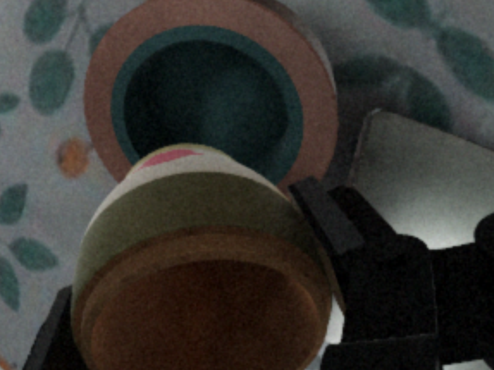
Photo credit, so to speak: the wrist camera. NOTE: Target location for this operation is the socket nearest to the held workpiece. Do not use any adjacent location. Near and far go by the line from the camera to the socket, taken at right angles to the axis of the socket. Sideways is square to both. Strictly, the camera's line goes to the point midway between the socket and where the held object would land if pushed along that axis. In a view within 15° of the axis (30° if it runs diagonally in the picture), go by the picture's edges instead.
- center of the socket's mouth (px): (202, 122)
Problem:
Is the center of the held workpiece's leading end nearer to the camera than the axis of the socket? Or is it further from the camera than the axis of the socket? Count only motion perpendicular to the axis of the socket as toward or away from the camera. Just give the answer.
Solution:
further
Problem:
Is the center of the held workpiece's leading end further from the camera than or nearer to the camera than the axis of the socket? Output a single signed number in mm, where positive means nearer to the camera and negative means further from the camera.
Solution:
-12
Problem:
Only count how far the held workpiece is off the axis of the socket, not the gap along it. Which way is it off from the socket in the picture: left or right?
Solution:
Right
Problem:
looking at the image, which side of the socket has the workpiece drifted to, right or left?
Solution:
right
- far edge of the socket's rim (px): (169, 183)
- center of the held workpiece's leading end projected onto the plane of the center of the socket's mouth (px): (207, 159)
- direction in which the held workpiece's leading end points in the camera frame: [-0.07, -0.65, 0.75]
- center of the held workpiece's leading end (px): (185, 203)
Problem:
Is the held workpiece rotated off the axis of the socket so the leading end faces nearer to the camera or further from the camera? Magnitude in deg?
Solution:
further, 11 degrees
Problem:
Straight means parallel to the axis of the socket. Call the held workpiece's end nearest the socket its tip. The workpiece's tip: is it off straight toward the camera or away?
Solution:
Away, by 11°.
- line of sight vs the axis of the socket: 26 degrees
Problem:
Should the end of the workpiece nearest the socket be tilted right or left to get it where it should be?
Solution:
right
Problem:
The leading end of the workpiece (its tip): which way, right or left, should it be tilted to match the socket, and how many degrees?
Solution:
Right, 18°
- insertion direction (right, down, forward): [0.28, -0.65, 0.70]
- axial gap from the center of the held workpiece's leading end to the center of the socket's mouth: 30 mm
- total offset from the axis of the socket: 14 mm
